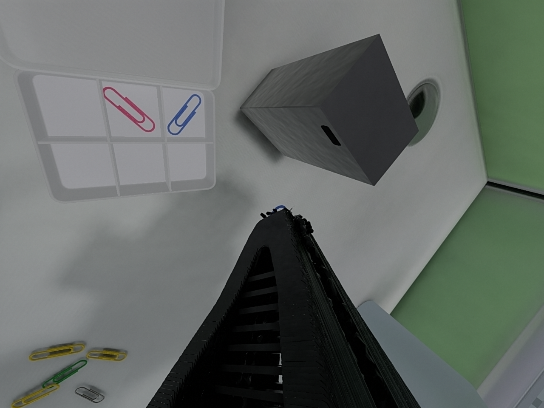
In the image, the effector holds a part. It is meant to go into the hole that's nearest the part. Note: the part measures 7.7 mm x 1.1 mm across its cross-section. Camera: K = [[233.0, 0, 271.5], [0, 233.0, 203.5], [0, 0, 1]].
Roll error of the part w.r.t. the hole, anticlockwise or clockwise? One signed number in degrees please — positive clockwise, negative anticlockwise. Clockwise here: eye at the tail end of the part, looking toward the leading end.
10

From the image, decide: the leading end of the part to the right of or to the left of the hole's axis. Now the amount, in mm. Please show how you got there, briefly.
Leading end at x=284, y=205, hole at x=330, y=135
Gap along the axis ≈ 34.1 mm
Pushed straight in, it lands at x=337, y=141
Its miss has a component of 8.6 px to the right
Scale that way ≈ 2.45 px/mm
Offset = 8.6 / 2.45 = 3.5 mm
=> 3.5 mm right

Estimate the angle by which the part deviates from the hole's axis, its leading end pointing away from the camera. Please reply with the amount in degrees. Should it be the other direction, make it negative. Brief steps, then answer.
If it were straight, the part would be seen about 87° from end-on
It's seen about 91° from end-on
Its tail end leans 91 - 87 = 4° further from the camera, so its leading end points nearer to the camera
=> -4

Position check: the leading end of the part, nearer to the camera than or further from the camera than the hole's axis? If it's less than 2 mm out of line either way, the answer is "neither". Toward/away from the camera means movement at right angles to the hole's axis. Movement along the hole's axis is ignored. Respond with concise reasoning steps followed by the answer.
Leading end at x=284, y=205, hole at x=330, y=135
Gap along the axis ≈ 34.1 mm
Pushed straight in, it lands at x=337, y=141
Its miss has a component of 0.1 px further from the camera
Scale that way ≈ 1.0 px/mm
Offset = 0.1 / 1.0 = 0.1 mm
=> neither

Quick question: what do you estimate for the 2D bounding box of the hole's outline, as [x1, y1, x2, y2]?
[319, 124, 342, 146]

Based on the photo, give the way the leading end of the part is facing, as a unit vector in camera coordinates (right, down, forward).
[0.57, -0.82, -0.05]

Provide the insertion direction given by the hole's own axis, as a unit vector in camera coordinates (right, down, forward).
[0.63, -0.77, 0.02]

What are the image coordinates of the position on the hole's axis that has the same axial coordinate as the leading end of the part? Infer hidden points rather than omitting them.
x=278, y=200
